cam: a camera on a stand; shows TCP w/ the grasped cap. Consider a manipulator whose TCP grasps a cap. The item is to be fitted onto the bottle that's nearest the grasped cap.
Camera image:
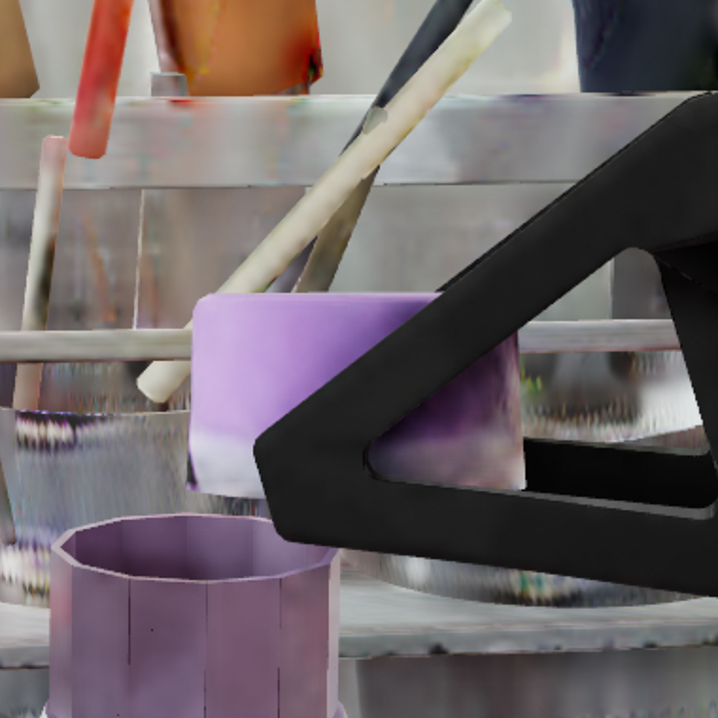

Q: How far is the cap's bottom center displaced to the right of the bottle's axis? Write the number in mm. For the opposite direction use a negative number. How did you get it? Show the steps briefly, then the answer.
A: Bottom at (355,489), bottle at (196,545)
Gap along the axis ≈ 10.3 mm
Pushed straight on, it lands at (354,559)
Its miss has a component of 157.7 px to the right
Scale that way ≈ 6.87 px/mm
Offset = 157.7 / 6.87 = 23.0 mm
Answer: 23.0
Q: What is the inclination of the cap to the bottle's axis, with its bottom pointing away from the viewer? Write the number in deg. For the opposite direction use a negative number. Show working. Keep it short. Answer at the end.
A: If it were straight, the cap would be seen about 77° from end-on
It's seen about 86° from end-on
Its tail end leans 86 - 77 = 9° away from the viewer, so its bottom points toward the viewer
Answer: -9
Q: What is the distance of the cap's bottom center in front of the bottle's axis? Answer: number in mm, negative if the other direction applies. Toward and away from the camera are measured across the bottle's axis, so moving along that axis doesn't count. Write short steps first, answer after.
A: Bottom at (355,489), bottle at (196,545)
Gap along the axis ≈ 10.3 mm
Pushed straight on, it lands at (354,559)
Its miss has a component of 11.5 px toward the viewer
Scale that way ≈ 1.68 px/mm
Offset = 11.5 / 1.68 = 6.8 mm
Answer: 6.8
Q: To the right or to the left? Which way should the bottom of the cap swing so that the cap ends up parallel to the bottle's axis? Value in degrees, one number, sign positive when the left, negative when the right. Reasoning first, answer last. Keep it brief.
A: Bottom at (355,489)
20 mm back along its center line: (355,350)
If it were straight, that would be at (358,353)
The difference has a component of 2.5 px to the left
At about 6.99 px/mm, that's 2.5 / 6.99 = 0.4 mm
Its tail end leans asin(0.4 / 20) = 1° that way, so its bottom points to the right
Answer: 1
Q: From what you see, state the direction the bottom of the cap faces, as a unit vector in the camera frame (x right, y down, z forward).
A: [0.00, 1.00, 0.04]
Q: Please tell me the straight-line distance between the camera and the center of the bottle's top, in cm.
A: 45.6 cm
